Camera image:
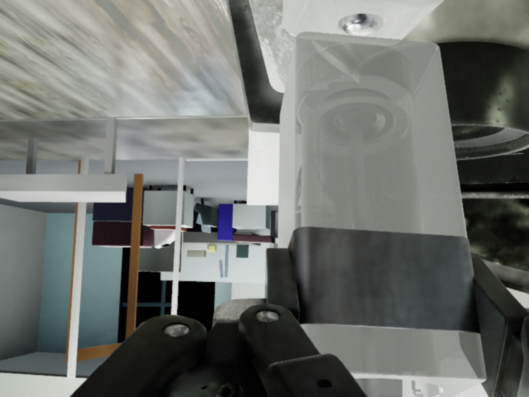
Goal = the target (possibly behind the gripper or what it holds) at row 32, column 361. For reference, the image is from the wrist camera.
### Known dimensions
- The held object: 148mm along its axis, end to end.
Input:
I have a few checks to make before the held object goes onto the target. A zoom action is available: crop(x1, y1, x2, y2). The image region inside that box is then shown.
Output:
crop(260, 0, 490, 230)
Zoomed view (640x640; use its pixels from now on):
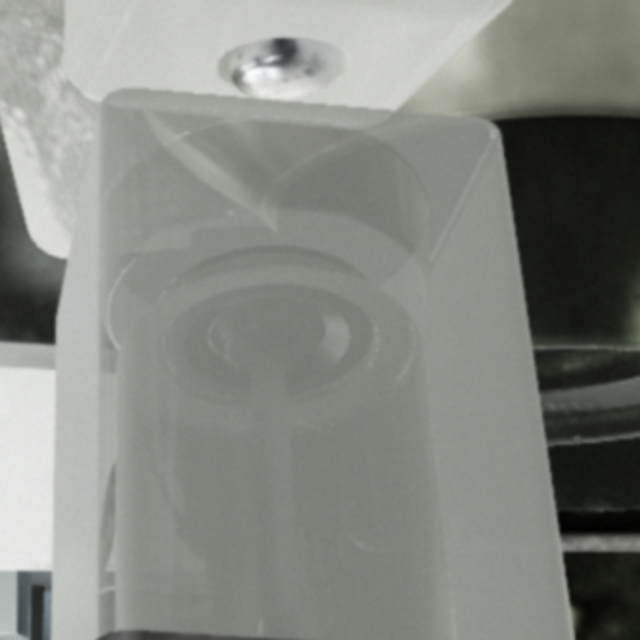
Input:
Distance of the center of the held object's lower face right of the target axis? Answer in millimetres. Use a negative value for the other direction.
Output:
-2.6
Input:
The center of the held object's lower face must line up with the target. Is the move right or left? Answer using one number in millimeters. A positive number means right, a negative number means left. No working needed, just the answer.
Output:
2.6
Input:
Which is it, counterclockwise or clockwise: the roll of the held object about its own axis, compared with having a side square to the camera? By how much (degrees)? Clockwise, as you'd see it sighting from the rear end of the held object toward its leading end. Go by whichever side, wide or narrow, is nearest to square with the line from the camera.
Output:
clockwise, 14.9 degrees
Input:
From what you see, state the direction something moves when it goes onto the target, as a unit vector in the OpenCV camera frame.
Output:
[0.03, -0.99, 0.12]
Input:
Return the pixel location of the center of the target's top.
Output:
(282, 89)
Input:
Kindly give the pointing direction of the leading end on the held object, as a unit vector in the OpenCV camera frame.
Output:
[0.03, -0.88, 0.47]
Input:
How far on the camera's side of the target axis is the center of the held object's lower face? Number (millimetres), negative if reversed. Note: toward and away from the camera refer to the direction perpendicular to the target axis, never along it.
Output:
-6.8
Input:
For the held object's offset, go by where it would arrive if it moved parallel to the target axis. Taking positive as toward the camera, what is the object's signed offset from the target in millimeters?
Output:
-6.8 mm
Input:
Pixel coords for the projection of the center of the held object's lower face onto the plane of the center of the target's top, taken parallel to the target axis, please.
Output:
(261, 111)
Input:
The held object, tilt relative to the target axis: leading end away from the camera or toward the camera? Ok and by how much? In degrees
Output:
away, 20.5 degrees
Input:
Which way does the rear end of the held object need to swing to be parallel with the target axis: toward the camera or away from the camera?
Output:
away
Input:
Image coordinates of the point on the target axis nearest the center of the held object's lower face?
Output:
(281, 211)
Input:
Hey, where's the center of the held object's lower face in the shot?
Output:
(260, 229)
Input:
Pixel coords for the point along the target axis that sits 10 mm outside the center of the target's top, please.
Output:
(282, 167)
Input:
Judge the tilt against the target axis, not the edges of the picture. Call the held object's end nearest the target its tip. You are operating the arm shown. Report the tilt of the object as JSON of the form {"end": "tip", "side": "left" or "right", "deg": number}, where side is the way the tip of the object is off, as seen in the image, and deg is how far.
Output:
{"end": "tip", "side": "left", "deg": 3.0}
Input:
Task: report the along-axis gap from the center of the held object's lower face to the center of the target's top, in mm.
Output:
15.5 mm
